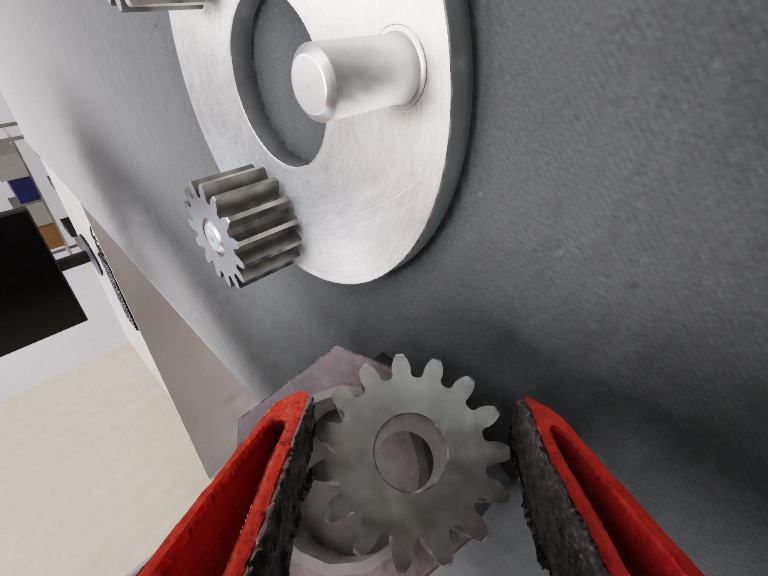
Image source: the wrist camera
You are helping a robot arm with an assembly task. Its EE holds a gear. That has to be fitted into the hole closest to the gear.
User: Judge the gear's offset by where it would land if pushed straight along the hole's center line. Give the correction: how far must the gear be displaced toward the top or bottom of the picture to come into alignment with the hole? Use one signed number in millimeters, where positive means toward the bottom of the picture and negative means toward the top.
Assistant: +2.2 mm
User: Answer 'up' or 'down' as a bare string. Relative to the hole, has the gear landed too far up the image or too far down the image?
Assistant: up
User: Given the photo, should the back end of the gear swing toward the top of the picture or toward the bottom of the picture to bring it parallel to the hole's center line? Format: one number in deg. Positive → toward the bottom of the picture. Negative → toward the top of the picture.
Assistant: 1.0
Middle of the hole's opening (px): (341, 472)
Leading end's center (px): (404, 461)
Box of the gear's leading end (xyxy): [323, 381, 484, 555]
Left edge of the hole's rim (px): (269, 473)
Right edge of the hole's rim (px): (419, 471)
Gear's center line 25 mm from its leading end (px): (410, 451)
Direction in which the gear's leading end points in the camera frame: [-0.01, 0.45, 0.89]
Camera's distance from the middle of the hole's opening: 13.0 cm
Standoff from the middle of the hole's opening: 7.9 mm
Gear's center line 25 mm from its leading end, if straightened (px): (386, 453)
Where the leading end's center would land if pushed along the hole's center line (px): (408, 463)
